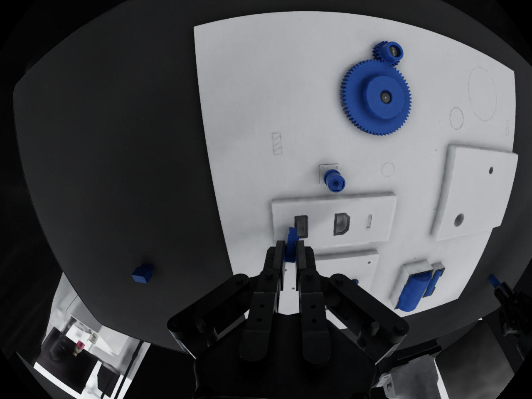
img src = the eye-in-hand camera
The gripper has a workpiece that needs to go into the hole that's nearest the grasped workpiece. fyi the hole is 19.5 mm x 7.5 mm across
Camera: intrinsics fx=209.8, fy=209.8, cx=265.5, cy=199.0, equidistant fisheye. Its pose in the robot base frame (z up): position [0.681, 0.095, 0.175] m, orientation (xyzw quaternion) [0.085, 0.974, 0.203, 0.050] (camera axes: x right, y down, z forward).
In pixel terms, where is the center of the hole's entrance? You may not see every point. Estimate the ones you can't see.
(301, 227)
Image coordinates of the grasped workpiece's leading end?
(290, 234)
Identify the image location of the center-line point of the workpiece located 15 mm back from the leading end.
(290, 247)
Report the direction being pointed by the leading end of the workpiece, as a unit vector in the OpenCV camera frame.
[0.09, -0.63, 0.77]
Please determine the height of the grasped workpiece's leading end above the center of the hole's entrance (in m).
0.0050 m
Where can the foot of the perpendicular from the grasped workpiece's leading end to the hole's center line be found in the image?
(301, 230)
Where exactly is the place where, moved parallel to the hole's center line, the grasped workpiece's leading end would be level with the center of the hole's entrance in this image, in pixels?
(290, 231)
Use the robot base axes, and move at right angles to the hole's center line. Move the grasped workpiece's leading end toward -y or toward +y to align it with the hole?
-y
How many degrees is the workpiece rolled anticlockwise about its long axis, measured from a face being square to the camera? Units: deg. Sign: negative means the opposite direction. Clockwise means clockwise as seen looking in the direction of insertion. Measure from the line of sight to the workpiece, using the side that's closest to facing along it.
-12
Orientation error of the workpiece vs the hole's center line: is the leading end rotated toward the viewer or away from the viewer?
Toward
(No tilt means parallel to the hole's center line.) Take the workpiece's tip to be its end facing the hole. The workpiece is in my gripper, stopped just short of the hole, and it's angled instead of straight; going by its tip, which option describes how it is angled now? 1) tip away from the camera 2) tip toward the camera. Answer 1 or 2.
2
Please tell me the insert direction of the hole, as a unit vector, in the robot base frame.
[0.00, 0.00, -1.00]
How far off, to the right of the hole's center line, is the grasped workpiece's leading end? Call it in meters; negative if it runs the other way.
-0.0098
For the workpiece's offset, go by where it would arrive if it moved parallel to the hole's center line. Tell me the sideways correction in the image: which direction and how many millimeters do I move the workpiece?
Right, 9.8 mm
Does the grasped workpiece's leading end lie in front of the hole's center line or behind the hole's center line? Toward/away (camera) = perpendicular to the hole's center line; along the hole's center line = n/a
Behind
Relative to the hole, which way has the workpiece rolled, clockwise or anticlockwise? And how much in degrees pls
Clockwise, 14 degrees
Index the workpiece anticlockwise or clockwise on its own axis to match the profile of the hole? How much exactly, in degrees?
Anticlockwise, 14 degrees
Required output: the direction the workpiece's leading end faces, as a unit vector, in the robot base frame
[-0.08, -0.25, -0.97]
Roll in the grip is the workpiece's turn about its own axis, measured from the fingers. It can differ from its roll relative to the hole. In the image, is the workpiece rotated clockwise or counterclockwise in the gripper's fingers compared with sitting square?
clockwise
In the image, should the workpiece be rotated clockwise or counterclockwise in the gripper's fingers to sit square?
counterclockwise
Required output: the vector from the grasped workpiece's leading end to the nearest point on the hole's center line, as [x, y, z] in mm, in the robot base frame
[-9.9, -2.7, 0.0]
